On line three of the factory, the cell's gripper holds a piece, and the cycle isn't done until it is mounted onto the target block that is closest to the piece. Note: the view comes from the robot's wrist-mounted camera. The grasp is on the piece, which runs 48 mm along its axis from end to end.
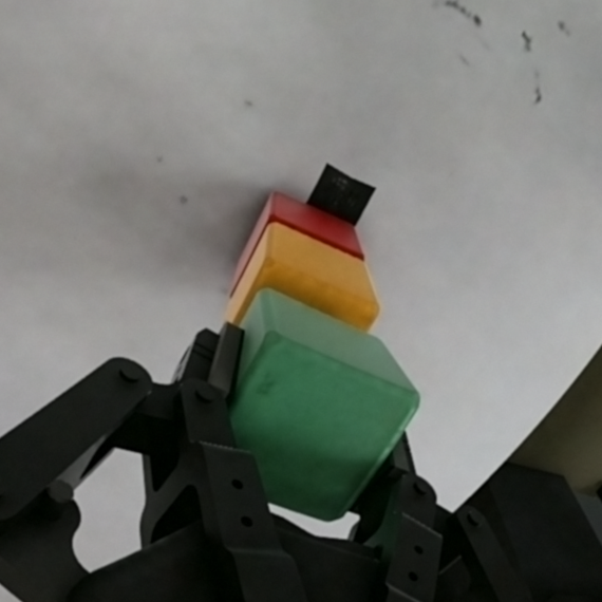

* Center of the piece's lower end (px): [291, 370]
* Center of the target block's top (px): [296, 337]
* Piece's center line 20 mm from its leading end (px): [296, 396]
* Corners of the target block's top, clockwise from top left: [266, 259], [382, 310], [323, 404], [214, 360]
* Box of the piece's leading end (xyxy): [199, 283, 383, 446]
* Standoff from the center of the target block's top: 18.3 mm
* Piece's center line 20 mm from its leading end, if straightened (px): [290, 405]
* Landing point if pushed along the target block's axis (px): [291, 344]
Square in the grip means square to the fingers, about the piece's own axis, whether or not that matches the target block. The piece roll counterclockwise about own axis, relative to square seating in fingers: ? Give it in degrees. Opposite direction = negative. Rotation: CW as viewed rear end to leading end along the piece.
2
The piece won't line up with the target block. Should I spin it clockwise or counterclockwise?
Spin it 2° counterclockwise.
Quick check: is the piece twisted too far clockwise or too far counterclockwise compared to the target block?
clockwise
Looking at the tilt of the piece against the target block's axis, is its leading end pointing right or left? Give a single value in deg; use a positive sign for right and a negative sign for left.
-6
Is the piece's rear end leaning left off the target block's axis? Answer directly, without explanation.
No
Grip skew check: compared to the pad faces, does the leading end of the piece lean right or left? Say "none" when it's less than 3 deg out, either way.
none
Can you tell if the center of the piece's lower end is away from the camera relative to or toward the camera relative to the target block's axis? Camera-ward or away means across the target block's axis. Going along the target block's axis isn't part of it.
Away
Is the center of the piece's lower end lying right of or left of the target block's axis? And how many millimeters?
2.0 mm left
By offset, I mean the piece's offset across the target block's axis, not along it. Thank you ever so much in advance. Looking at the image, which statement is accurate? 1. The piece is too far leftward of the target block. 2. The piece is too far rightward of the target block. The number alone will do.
1
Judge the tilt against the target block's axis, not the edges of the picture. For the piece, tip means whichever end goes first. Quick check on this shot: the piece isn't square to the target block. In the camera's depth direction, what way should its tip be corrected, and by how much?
Toward the camera, 9°
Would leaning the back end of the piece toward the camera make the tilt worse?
Yes
